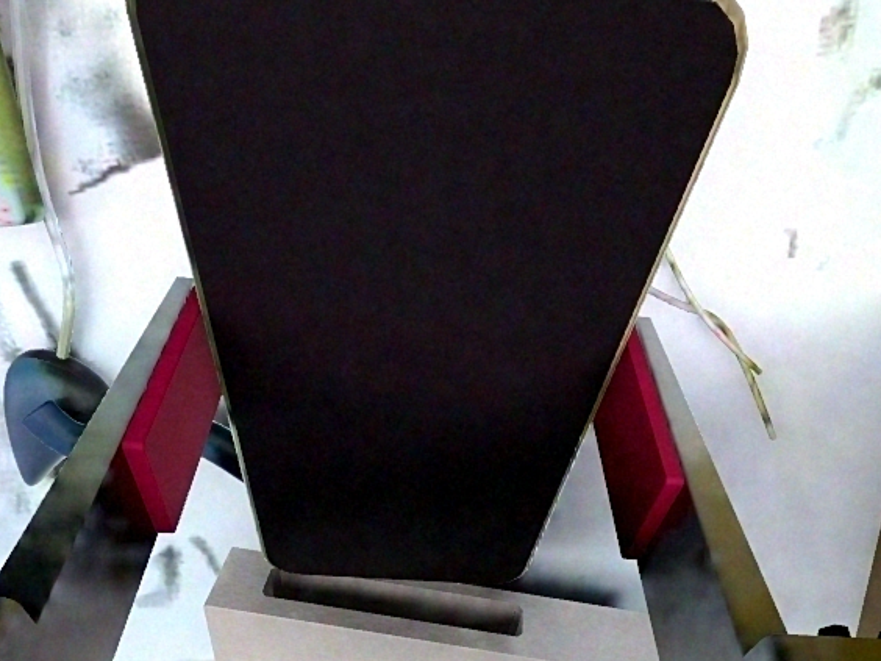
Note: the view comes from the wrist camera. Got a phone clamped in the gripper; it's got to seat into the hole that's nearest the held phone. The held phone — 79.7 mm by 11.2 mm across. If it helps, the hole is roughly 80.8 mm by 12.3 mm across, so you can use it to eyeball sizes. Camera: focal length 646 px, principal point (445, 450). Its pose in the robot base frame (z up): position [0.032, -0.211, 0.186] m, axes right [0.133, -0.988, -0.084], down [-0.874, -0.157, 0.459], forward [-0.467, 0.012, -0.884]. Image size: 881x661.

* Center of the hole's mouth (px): (394, 600)
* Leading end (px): (396, 566)
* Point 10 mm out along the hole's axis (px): (396, 580)
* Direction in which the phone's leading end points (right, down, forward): [-0.10, 0.61, 0.79]
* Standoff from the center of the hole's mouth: 5 mm
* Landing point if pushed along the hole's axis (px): (395, 576)
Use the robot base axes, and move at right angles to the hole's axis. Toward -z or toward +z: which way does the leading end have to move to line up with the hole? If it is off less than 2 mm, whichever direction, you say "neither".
+z
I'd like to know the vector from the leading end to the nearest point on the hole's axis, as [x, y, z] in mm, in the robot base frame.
[-1.9, -1.2, 8.7]
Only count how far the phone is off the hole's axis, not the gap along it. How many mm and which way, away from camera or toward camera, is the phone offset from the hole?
9 mm away from the camera.
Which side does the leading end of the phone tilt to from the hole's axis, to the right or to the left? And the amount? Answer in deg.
0°
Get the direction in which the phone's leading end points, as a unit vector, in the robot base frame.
[-0.91, 0.01, -0.41]
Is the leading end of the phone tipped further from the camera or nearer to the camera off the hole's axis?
Further
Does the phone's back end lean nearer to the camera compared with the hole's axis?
Yes
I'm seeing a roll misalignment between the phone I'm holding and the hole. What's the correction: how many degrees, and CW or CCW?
7° CW
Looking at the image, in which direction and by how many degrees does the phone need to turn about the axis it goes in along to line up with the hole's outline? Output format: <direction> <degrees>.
clockwise 7
